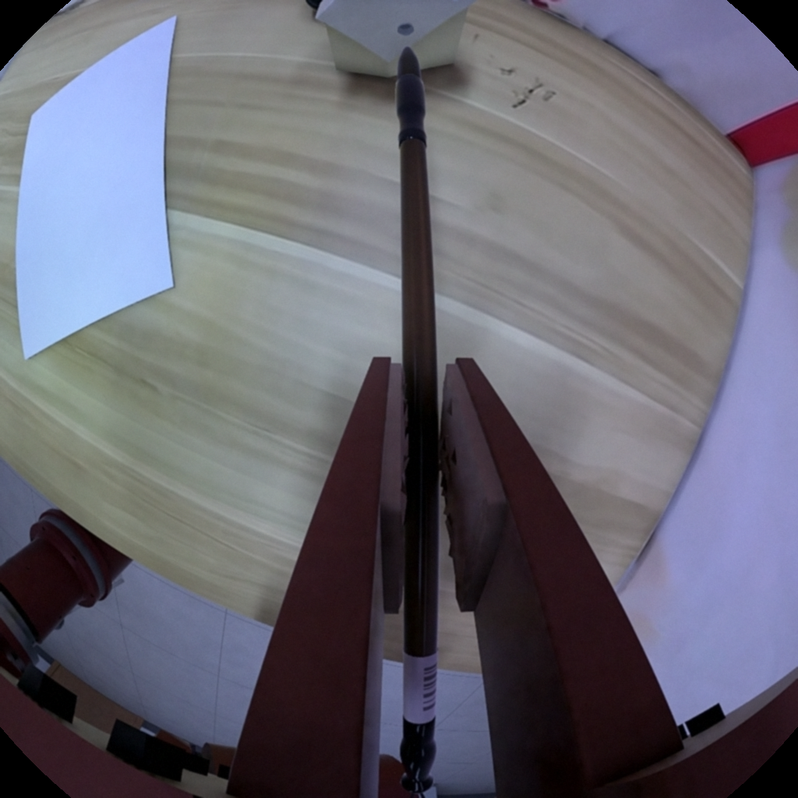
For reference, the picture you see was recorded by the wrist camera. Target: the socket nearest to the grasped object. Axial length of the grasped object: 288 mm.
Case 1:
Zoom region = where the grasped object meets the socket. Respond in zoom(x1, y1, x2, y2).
zoom(350, 0, 470, 120)
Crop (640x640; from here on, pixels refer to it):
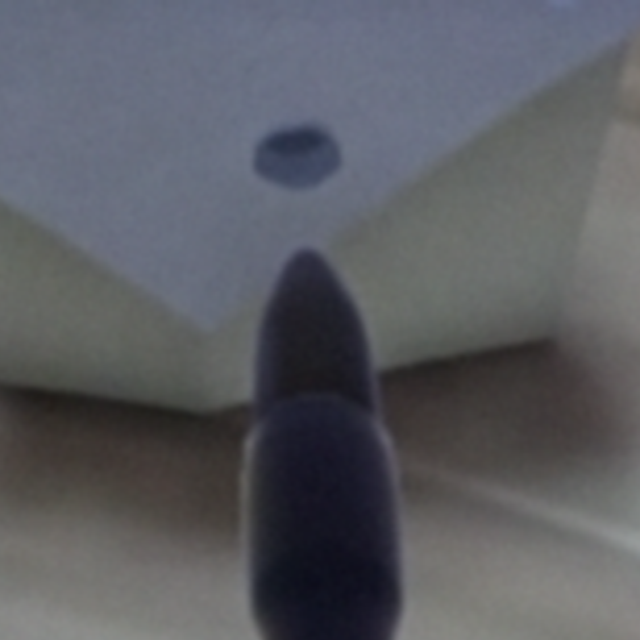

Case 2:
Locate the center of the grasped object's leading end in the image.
(306, 248)

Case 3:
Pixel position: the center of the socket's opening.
(297, 155)

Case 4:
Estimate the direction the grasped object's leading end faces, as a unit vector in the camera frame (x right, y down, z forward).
[-0.01, -0.99, 0.14]

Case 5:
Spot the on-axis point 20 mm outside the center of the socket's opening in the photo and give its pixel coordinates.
(310, 231)

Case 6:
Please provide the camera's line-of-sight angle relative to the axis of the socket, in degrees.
24

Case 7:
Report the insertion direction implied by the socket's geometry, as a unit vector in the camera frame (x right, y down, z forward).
[-0.05, -0.99, 0.12]

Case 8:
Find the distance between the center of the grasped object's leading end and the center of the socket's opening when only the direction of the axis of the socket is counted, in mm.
41

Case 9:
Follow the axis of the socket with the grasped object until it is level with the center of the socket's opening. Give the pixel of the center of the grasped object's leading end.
(278, 85)

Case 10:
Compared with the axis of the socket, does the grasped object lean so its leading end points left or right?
right

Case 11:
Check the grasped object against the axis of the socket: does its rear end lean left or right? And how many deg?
2° left

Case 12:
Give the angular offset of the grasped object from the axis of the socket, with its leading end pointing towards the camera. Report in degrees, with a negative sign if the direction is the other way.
-1

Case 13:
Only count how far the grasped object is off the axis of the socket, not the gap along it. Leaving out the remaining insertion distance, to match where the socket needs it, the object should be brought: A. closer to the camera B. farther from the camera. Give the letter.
B

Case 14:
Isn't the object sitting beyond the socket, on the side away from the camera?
No

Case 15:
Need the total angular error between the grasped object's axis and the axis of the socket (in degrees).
3
